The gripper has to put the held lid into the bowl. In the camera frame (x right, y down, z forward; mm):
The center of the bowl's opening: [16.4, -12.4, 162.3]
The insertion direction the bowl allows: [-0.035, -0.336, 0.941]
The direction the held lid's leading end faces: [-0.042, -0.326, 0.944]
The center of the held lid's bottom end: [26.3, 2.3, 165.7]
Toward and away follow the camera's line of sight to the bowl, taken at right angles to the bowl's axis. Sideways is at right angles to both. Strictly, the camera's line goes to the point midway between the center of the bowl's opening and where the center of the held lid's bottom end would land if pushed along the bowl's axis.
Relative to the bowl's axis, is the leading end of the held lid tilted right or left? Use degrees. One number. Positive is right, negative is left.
-0.6
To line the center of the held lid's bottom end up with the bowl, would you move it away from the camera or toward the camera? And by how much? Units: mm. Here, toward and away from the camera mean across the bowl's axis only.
Toward, 18 mm
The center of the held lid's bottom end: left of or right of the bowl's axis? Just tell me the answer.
Right
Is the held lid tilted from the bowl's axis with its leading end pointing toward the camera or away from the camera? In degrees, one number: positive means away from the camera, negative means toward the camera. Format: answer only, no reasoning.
0.3
